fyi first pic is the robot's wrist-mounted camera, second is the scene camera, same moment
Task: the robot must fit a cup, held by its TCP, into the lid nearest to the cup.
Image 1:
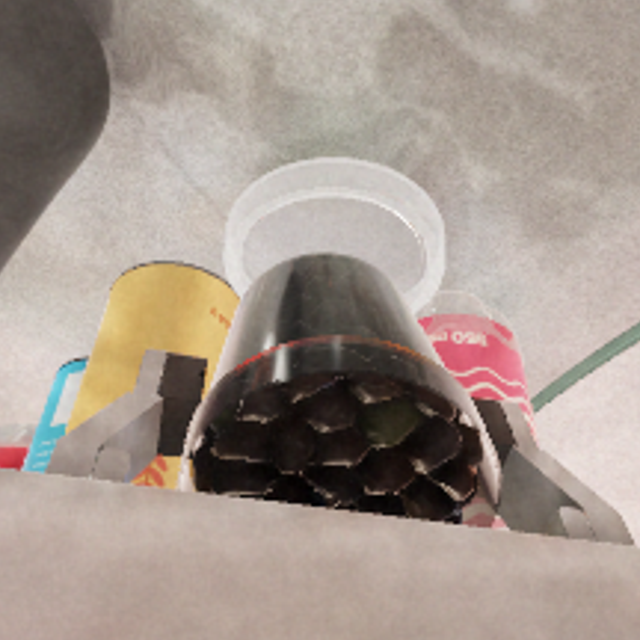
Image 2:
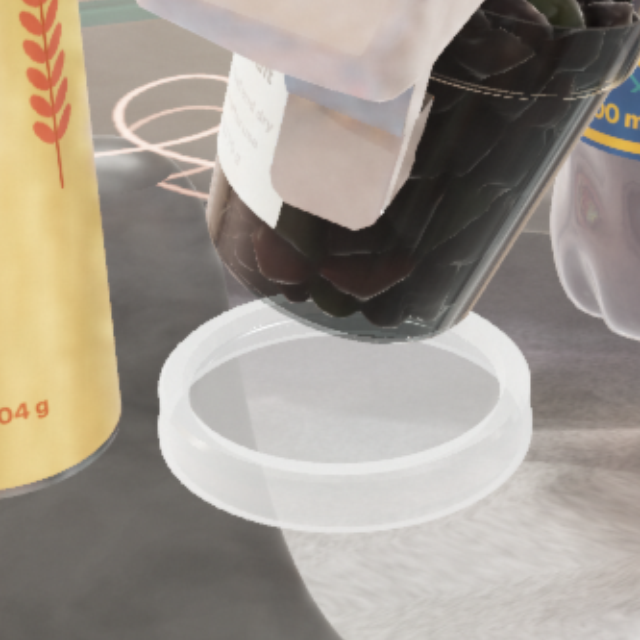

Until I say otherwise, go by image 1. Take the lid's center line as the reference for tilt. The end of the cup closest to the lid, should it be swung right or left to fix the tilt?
It should be swung right.
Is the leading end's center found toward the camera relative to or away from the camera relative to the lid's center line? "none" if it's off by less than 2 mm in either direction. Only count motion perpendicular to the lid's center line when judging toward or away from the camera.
none
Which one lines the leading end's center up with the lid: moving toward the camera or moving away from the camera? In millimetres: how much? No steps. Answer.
Toward, 0.5 mm
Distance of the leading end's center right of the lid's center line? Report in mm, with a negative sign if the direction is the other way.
-2.7
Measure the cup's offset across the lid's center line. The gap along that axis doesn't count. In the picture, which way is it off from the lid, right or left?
left
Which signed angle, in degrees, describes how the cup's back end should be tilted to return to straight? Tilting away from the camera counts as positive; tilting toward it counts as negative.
+20°
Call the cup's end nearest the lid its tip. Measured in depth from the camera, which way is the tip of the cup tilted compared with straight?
Away from the camera
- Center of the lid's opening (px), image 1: [332, 270]
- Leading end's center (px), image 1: [321, 329]
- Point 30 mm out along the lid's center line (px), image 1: [330, 347]
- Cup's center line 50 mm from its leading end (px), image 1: [333, 446]
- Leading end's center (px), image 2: [341, 253]
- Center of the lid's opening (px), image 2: [343, 373]
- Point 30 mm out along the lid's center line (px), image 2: [340, 226]
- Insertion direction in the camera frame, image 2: [0.04, 0.81, 0.58]
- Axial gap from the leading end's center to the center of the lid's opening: 23.3 mm
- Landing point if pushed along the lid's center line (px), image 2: [343, 365]
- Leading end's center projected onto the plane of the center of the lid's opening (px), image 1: [324, 270]
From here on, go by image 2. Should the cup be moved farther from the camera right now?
No
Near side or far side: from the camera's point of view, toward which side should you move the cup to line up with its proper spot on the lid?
Near side
